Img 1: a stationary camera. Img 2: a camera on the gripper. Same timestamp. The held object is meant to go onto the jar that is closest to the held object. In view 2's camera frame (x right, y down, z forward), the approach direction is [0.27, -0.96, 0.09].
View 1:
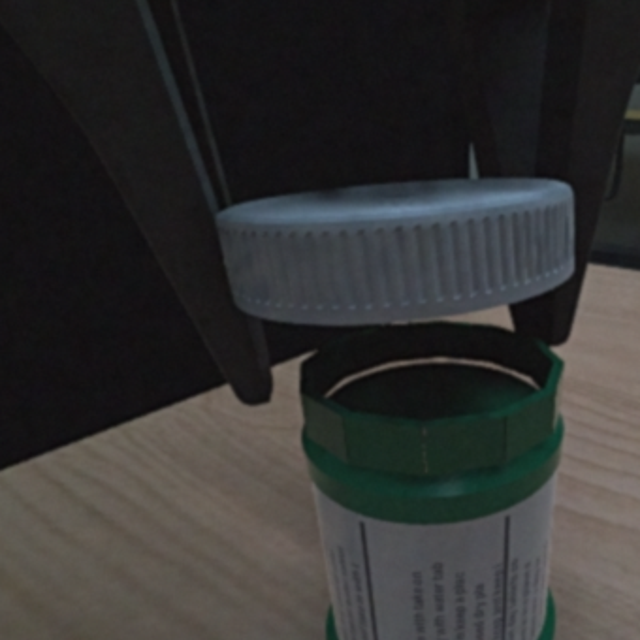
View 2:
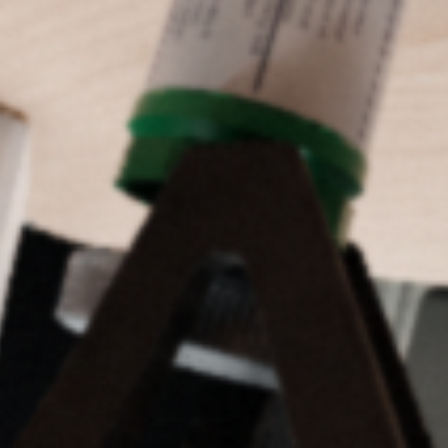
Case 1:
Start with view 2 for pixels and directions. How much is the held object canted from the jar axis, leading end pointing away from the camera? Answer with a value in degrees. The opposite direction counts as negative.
4
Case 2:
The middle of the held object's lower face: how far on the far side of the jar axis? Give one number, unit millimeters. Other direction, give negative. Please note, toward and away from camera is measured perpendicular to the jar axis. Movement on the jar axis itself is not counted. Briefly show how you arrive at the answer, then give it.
View 2: leading end at [210, 296], jar at [228, 217]
View 1: leading end at [409, 272], jar at [433, 361]
Let g be the gap along the axis, d the offset away from view 2's camera, and s the offset to the right in view 2
s ≈ 0.6 mm
In view 2 it looks 11.3 mm out along the axis: 0.99 g + 0.15 d = 11.3
In view 1 it looks -2.6 mm across the axis (right is positive): 0.99 d + 0.13 s = -2.6
Solving: g = 11.8 mm, d = -2.7 mm
Answer: -2.7
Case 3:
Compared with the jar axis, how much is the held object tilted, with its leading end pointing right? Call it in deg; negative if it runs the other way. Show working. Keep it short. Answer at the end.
Leading end at [210, 296]
10 mm back along its center line: [191, 364]
If it were straight, that would be at [191, 364]
The difference has a component of 0.7 px right
At about 7.07 px/mm, that's 0.7 / 7.07 = 0.1 mm
Its rear end leans asin(0.1 / 10) = 1° that way, so its leading end points left
Answer: -1
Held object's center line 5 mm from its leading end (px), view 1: [404, 231]
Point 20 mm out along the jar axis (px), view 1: [427, 205]
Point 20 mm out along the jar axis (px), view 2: [191, 350]
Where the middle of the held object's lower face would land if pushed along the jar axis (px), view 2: [233, 216]
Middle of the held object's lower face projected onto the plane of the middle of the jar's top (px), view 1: [414, 359]
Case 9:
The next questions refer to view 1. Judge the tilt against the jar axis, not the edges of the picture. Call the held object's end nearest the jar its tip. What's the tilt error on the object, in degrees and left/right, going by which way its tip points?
4° right
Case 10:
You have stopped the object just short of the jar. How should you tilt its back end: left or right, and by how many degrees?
Right, 4°
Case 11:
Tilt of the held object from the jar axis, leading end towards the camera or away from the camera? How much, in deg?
Towards, 1°
